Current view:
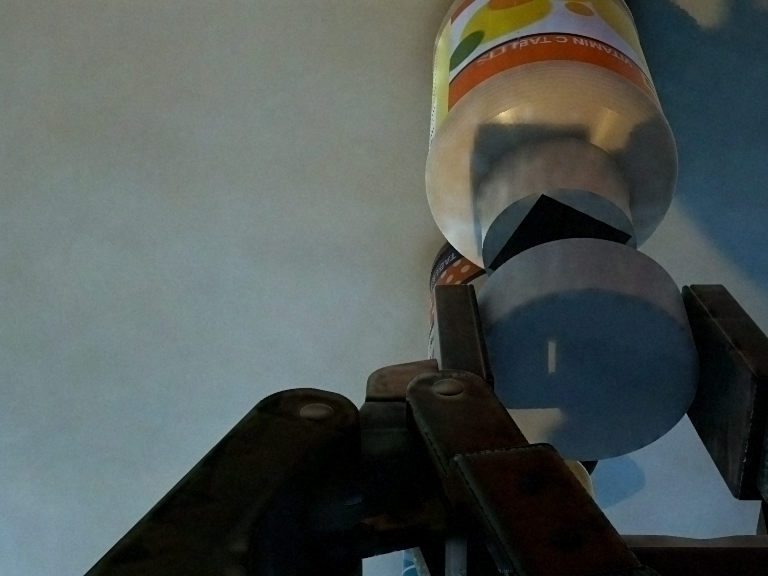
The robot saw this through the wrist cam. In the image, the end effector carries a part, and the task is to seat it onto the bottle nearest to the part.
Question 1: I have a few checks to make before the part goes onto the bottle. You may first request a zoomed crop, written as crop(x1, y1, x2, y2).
crop(370, 100, 730, 460)
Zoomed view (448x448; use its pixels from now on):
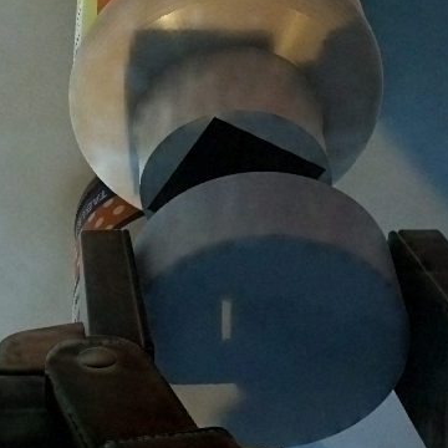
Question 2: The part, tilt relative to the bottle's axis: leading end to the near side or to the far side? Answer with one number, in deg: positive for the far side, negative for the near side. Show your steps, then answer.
If it were straight, the part would be seen about 42° from end-on
It's seen about 38° from end-on
Its rear end leans 42 - 38 = 4° to the near side, so its leading end points to the far side
Answer: +4
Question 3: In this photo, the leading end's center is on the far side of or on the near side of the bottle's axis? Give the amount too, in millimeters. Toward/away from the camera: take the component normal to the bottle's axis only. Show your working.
Leading end at (256, 282), bottle at (234, 190)
Gap along the axis ≈ 21.2 mm
Pushed straight on, it lands at (245, 197)
Its miss has a component of 8.7 px to the far side
Scale that way ≈ 4.84 px/mm
Offset = 8.7 / 4.84 = 1.8 mm
Answer: Far side, 1.8 mm
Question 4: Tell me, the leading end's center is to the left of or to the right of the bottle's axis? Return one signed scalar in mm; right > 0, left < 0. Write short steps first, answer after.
Leading end at (256, 282), bottle at (234, 190)
Gap along the axis ≈ 21.2 mm
Pushed straight on, it lands at (245, 197)
Its miss has a component of 9.3 px right
Scale that way ≈ 6.22 px/mm
Offset = 9.3 / 6.22 = 1.5 mm
Answer: +1.5
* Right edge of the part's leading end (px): (393, 268)
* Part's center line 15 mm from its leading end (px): (263, 348)
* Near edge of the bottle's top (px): (224, 110)
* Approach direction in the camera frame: [0.07, -0.63, 0.77]
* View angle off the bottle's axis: 37 degrees
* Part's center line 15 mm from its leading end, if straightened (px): (266, 353)
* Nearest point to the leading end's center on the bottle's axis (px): (245, 275)
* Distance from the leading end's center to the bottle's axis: 2.3 mm
